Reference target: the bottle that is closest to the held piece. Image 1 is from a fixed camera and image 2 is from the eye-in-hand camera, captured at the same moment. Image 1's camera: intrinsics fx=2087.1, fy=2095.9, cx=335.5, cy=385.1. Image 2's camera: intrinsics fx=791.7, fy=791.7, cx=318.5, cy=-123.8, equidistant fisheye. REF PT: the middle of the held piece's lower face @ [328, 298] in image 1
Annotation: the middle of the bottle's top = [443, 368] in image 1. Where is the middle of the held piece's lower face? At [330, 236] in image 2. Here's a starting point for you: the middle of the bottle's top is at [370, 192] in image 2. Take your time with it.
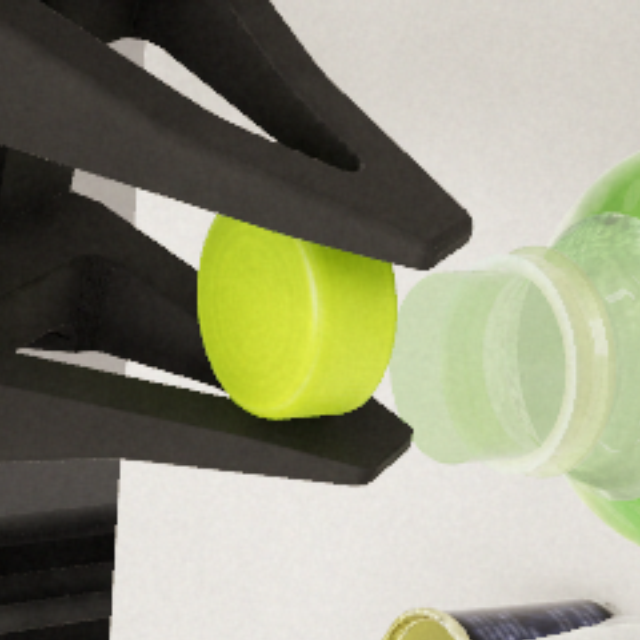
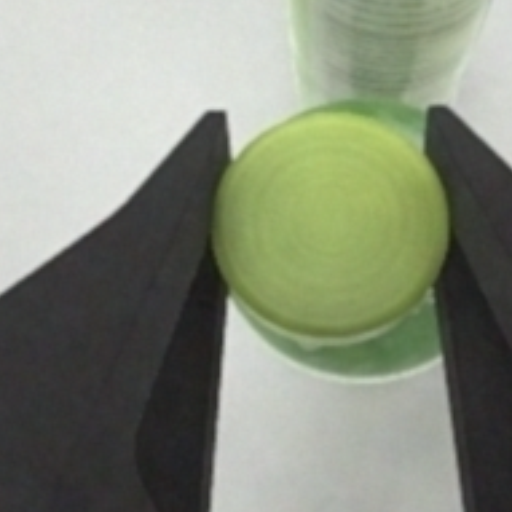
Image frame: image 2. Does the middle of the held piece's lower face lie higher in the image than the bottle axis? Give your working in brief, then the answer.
Leading end at [330, 236], bottle at [370, 192]
Gap along the axis ≈ 14.7 mm
Pushed straight on, it lands at [331, 250]
Its miss has a component of 57.4 px down in the image
Scale that way ≈ 6.2 px/mm
Offset = 57.4 / 6.2 = 9.3 mm
So: no
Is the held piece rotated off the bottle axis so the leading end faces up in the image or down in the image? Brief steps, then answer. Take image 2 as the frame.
Leading end at [330, 236]
10 mm back along its center line: [330, 222]
If it were straight, that would be at [330, 225]
The difference has a component of 2.8 px up in the image
At about 7.75 px/mm, that's 2.8 / 7.75 = 0.4 mm
Its tail end leans asin(0.4 / 10) = 2° that way, so its leading end points down in the image
So: down
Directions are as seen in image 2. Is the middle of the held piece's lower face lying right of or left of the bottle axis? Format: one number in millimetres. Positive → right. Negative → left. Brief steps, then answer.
Leading end at [330, 236], bottle at [370, 192]
Gap along the axis ≈ 14.7 mm
Pushed straight on, it lands at [331, 250]
Its miss has a component of 39.7 px left
Scale that way ≈ 6.49 px/mm
Offset = 39.7 / 6.49 = 6.1 mm
So: -6.1
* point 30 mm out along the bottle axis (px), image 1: [250, 384]
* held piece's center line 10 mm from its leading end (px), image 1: [264, 303]
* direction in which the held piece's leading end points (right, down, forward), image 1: [0.82, -0.09, 0.57]
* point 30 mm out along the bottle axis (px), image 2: [379, 143]
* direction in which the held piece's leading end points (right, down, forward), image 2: [0.02, 0.60, 0.80]
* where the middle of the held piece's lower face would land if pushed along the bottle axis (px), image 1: [419, 292]
